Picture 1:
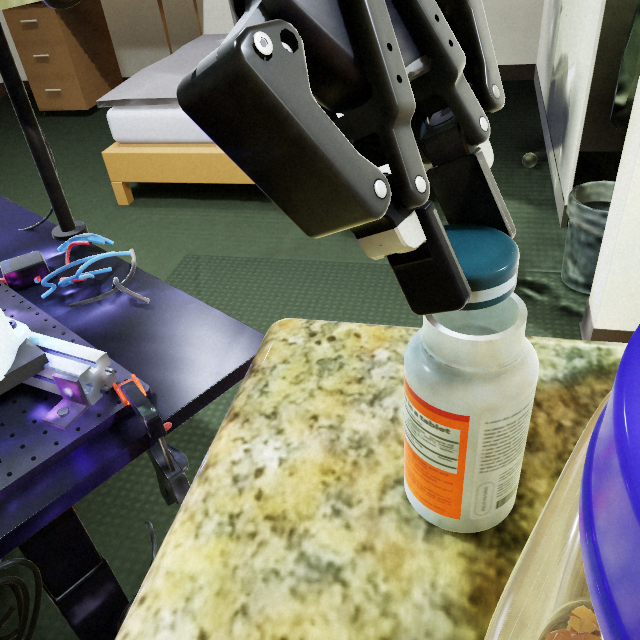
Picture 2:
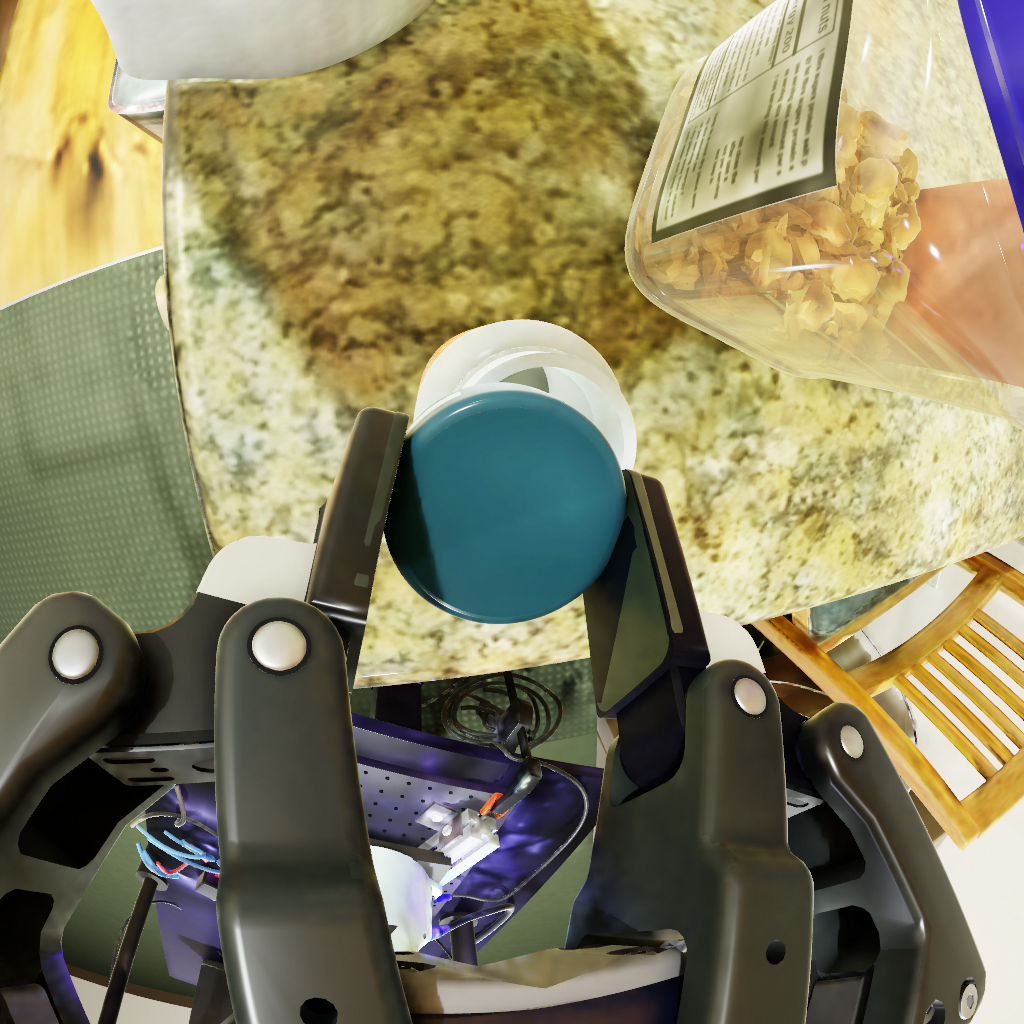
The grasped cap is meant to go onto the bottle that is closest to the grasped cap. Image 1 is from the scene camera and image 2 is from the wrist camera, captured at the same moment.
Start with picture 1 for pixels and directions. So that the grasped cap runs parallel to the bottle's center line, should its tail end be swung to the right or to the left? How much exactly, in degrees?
1 deg right

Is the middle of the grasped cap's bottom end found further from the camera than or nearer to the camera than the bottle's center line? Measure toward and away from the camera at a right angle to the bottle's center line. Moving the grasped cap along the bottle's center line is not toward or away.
Further

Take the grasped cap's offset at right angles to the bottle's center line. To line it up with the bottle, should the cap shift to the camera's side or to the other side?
the camera's side
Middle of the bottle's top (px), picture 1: x=474, y=308
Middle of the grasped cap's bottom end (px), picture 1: x=461, y=280
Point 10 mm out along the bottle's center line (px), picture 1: x=476, y=285
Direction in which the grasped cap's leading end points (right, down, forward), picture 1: [0.10, 0.80, 0.60]
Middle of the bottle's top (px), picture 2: x=545, y=450
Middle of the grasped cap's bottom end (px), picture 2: x=497, y=492
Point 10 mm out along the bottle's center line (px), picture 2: x=559, y=463
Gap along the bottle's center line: 5.1 mm
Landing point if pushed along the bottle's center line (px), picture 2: x=494, y=484
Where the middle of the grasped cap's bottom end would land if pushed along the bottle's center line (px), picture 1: x=460, y=291
